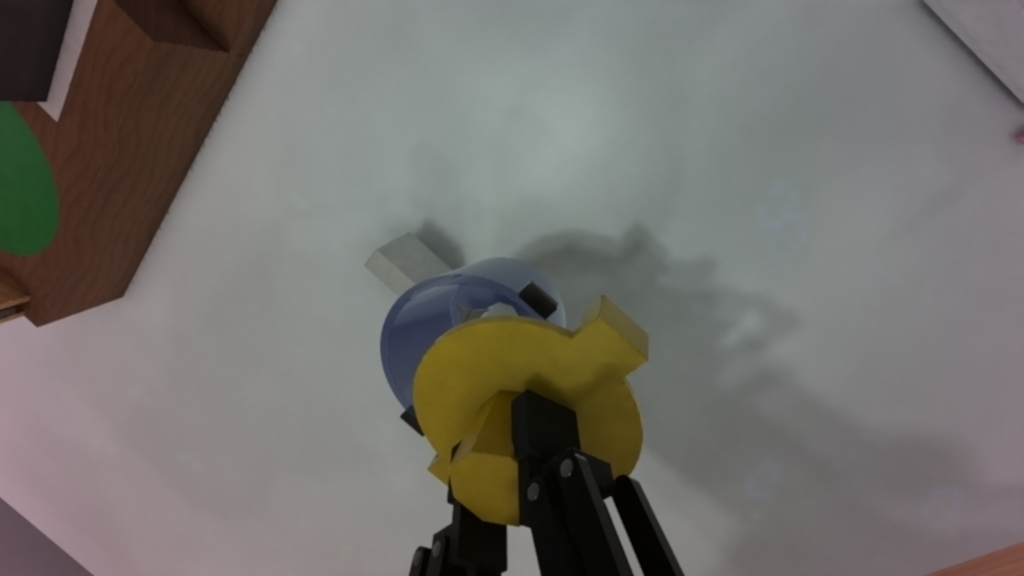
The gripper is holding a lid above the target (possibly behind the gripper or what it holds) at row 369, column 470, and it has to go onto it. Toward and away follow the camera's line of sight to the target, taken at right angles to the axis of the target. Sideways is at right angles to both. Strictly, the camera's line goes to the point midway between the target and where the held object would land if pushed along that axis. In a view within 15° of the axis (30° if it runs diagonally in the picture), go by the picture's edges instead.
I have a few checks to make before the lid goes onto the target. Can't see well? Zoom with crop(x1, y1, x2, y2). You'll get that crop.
crop(350, 36, 890, 576)
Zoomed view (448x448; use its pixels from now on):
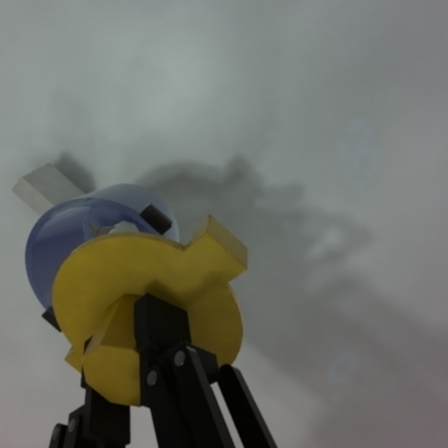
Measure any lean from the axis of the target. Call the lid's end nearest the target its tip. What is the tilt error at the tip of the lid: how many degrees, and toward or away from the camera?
5.2° toward the camera
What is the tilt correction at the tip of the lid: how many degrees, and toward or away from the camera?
5.2° away from the camera
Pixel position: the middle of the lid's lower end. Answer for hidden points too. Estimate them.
(149, 299)
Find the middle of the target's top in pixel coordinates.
(99, 276)
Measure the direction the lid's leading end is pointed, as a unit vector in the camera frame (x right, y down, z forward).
[0.27, -0.43, 0.86]
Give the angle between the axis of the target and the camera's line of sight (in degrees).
37.0
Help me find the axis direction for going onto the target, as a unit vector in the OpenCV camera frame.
[0.25, -0.35, 0.90]
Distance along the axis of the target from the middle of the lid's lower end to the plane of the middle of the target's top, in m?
0.0066 m
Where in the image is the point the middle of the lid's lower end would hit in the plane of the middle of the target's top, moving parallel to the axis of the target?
(152, 290)
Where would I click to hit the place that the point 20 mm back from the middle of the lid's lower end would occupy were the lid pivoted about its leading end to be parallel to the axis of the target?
(136, 334)
